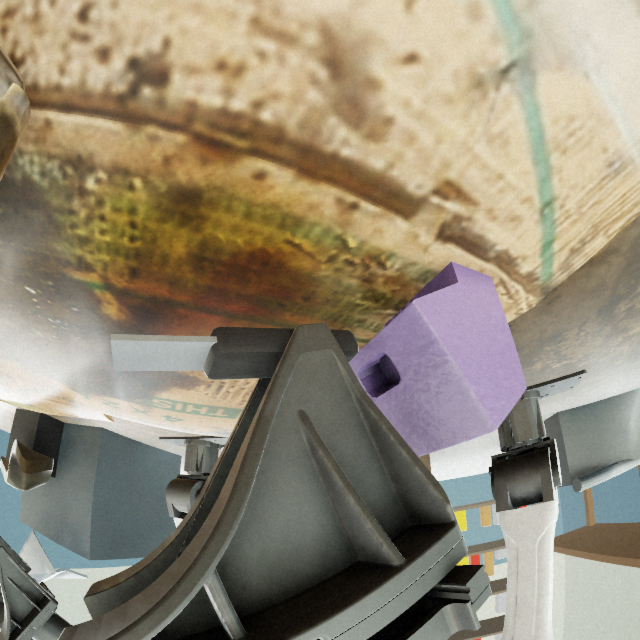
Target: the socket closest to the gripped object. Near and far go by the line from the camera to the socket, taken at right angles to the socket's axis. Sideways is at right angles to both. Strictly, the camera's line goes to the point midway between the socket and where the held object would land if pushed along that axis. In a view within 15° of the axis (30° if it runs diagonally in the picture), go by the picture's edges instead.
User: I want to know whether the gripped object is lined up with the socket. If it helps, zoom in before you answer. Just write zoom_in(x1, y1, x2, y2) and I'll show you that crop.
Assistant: zoom_in(140, 240, 410, 510)
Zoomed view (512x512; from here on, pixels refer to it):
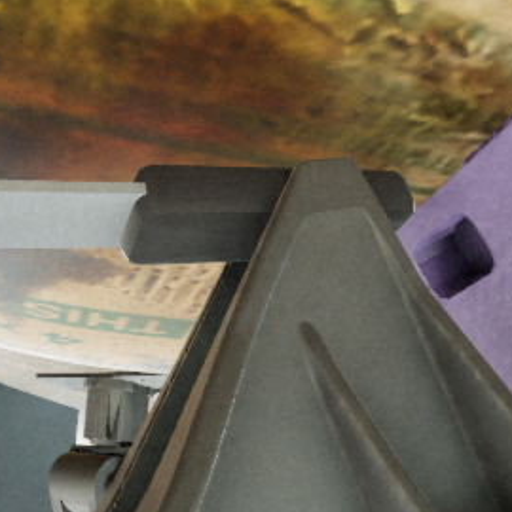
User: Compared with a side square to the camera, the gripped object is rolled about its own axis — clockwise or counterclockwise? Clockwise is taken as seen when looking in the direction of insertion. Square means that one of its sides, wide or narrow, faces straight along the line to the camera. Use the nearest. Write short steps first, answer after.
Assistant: Across its leading end, its midline runs from (384, 193) to (400, 233)
Square to the camera, that would run from (391, 190) to (393, 236)
So it's rolled about 30° counterclockwise
Answer: counterclockwise
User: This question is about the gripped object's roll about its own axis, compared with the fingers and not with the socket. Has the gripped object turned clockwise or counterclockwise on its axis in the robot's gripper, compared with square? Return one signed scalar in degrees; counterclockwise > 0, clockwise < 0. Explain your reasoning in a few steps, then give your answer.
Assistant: Across its leading end, its midline runs from (384, 193) to (400, 233)
Square in the fingers, that would run from (386, 192) to (399, 234)
So it's rolled about 6° counterclockwise
Answer: 6
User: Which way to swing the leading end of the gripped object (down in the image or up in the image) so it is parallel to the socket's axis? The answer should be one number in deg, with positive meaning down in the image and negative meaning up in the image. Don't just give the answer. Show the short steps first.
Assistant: Leading end at (392, 213)
50 mm back along its center line: (159, 217)
If it were straight, that would be at (177, 305)
The difference has a component of 85.6 px up in the image
At about 5.82 px/mm, that's 85.6 / 5.82 = 14.7 mm
Its tail end leans asin(14.7 / 50) = 17° that way, so its leading end points down in the image
Answer: -17
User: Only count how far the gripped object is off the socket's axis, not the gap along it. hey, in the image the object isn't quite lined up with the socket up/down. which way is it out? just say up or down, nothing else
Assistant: up
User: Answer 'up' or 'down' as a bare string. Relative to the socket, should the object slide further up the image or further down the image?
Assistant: down
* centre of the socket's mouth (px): (451, 258)
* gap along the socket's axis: 12.6 mm
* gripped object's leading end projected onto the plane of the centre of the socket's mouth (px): (433, 194)
